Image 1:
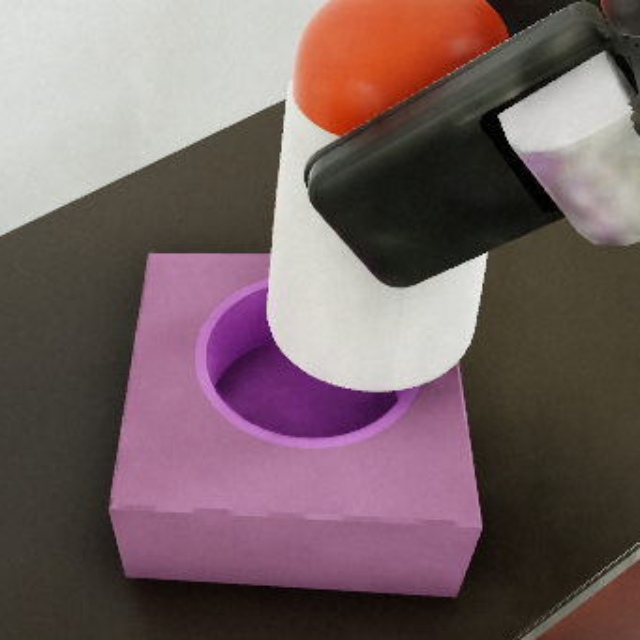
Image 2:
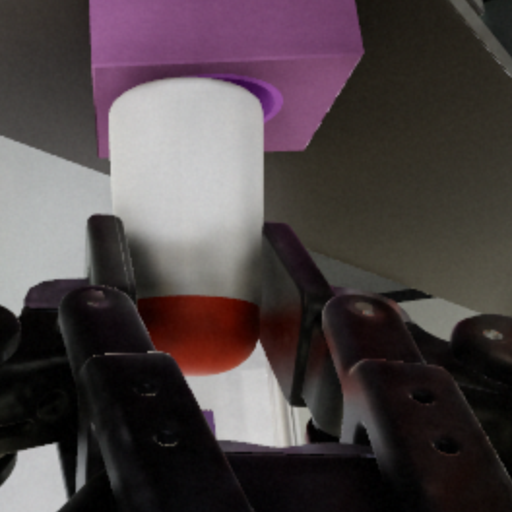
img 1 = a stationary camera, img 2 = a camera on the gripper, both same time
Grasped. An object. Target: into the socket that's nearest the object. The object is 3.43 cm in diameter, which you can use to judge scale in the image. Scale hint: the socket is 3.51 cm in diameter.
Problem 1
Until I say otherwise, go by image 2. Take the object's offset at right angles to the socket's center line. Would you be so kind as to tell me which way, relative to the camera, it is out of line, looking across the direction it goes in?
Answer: Toward the camera
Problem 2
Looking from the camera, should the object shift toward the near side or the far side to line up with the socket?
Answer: Far side
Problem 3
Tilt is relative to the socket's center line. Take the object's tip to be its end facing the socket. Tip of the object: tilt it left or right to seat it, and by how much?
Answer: Left by 3°
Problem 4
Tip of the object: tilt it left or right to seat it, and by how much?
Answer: Left by 3°
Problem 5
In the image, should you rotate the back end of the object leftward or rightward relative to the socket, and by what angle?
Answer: Rightward, 3°
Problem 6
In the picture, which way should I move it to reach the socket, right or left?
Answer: right
